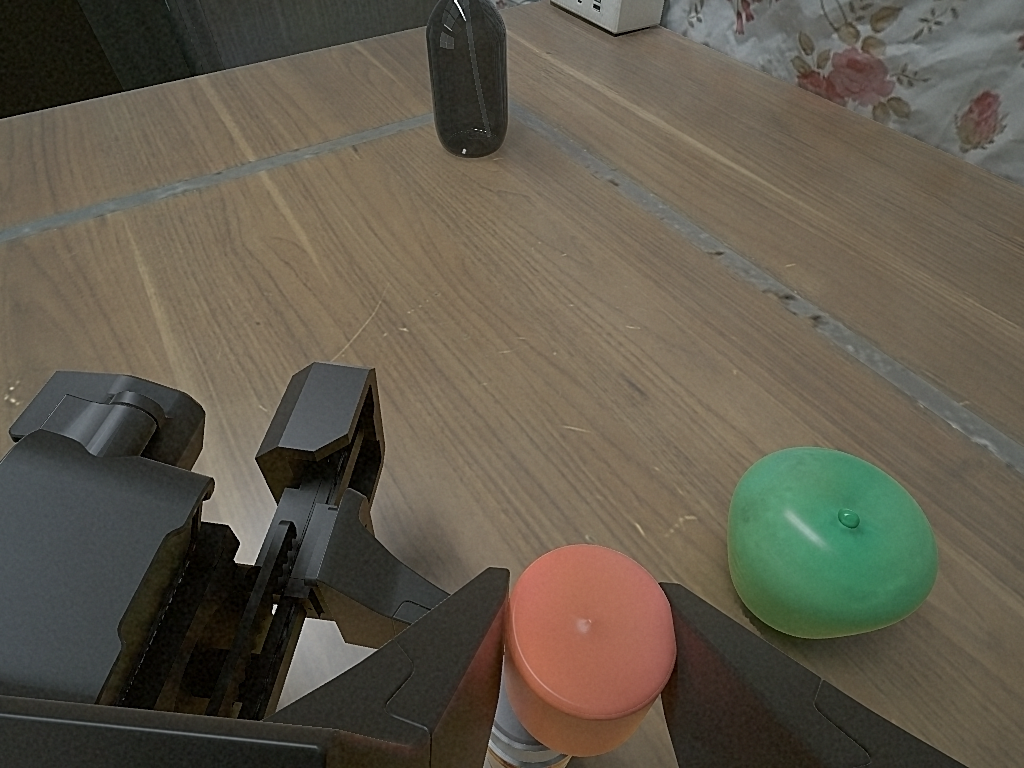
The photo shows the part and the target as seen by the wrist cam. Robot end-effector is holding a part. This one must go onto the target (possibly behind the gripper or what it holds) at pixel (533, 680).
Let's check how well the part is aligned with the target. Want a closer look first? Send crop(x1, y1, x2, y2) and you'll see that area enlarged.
crop(400, 418, 750, 768)
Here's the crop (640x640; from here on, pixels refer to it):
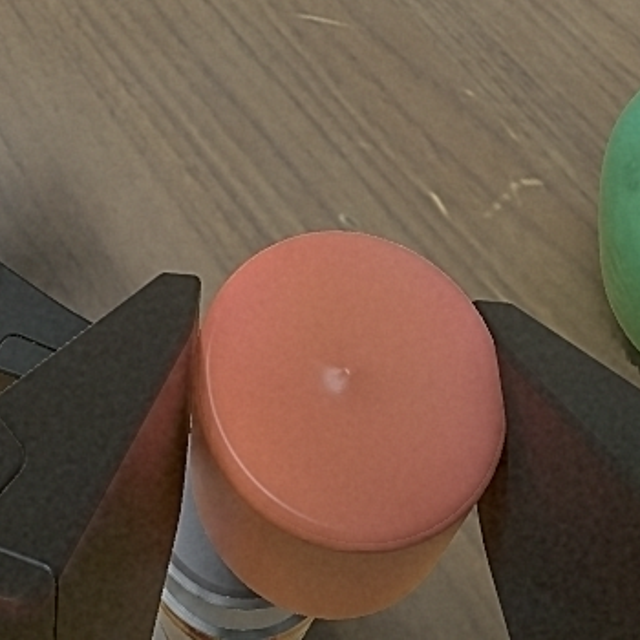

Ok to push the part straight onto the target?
No. Tilt the part's back end 4° down in the image, pivoting on its leading end. Shift the part 8 mm left and 1 mm up in the image. Then guide it straight on.

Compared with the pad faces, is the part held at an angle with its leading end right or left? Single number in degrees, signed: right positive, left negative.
0

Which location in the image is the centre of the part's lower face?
x=322, y=462

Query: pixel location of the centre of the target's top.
x=244, y=479

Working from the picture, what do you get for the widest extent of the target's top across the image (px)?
246

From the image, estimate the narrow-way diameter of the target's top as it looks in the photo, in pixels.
220

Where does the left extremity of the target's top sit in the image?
x=133, y=479

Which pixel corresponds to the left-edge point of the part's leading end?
x=189, y=462

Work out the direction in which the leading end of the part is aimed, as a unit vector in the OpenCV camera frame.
[-0.01, 0.69, 0.72]

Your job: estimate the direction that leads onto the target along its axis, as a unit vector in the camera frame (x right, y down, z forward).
[0.00, 0.64, 0.77]

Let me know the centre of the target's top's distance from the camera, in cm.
12.9 cm

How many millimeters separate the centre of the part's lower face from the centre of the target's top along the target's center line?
Can't tell exactly when looking along the axis: probably 5 to 19 mm. A side view would help.

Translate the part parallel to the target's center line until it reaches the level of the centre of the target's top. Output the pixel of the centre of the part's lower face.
x=314, y=486
